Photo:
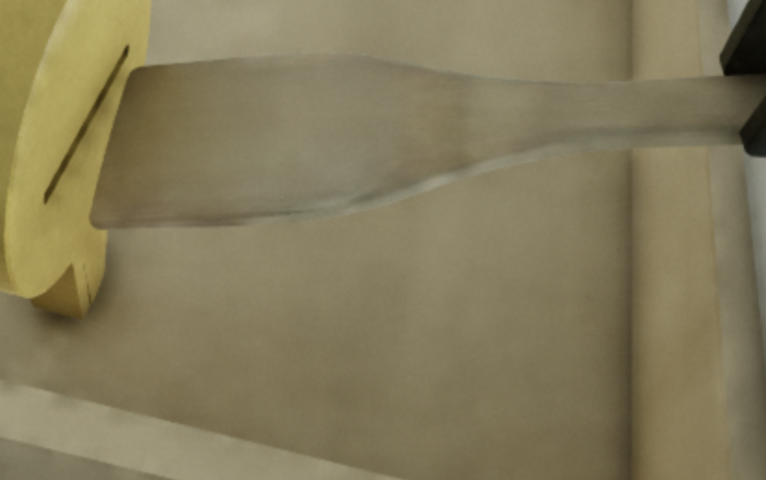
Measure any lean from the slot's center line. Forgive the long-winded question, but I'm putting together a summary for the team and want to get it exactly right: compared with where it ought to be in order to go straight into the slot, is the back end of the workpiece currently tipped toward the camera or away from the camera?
Toward
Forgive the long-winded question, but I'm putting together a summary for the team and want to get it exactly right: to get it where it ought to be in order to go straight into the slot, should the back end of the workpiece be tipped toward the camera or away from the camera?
Away
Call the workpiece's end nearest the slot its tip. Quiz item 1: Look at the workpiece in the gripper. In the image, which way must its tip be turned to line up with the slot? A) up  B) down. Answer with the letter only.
A
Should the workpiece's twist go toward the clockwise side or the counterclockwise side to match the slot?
clockwise
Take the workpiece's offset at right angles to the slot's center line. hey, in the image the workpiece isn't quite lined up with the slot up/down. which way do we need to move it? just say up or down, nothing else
up
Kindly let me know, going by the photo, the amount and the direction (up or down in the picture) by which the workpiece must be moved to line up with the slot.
Up, 5.4 mm
